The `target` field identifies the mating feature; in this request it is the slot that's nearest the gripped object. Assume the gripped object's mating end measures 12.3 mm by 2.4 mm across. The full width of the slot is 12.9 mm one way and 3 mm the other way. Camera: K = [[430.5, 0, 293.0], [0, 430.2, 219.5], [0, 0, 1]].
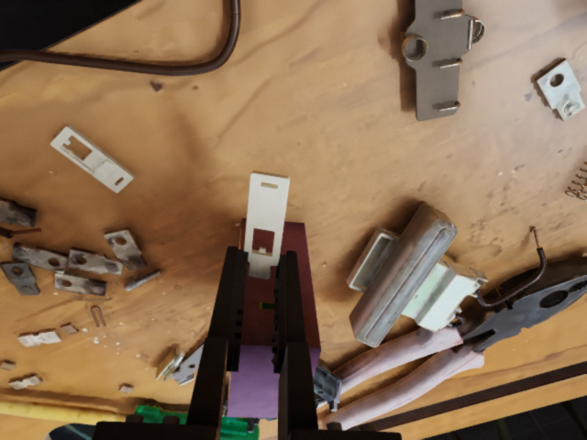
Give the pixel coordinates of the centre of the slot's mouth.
[278, 306]

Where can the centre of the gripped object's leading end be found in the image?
[259, 276]

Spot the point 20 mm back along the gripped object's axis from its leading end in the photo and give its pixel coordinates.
[264, 227]

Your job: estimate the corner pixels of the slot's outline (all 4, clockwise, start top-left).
[261, 302], [294, 304], [295, 310], [261, 308]

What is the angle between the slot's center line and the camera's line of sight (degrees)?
42

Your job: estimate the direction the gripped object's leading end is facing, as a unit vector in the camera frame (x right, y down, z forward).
[-0.13, 0.87, 0.47]

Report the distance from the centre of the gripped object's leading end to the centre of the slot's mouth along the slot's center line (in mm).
18.1

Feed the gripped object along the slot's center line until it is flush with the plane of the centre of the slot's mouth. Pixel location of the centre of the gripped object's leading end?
[254, 310]

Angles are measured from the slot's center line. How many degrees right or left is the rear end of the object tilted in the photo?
2° left.

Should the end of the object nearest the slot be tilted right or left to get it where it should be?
left

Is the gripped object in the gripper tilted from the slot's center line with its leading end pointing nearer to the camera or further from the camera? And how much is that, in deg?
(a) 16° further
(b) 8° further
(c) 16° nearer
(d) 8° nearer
d

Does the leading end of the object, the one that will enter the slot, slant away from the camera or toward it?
toward

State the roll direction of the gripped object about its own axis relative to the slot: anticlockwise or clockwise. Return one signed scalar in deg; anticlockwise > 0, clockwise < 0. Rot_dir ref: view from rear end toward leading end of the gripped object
-11

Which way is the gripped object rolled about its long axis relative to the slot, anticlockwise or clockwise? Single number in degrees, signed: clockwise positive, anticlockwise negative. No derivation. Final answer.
11

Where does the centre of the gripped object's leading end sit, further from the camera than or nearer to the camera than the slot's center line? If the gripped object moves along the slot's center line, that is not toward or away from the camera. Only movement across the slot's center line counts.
Nearer

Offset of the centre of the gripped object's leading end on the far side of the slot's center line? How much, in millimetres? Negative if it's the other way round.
-3.7

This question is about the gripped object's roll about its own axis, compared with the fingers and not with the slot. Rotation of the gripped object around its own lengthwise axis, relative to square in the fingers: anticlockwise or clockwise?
Clockwise
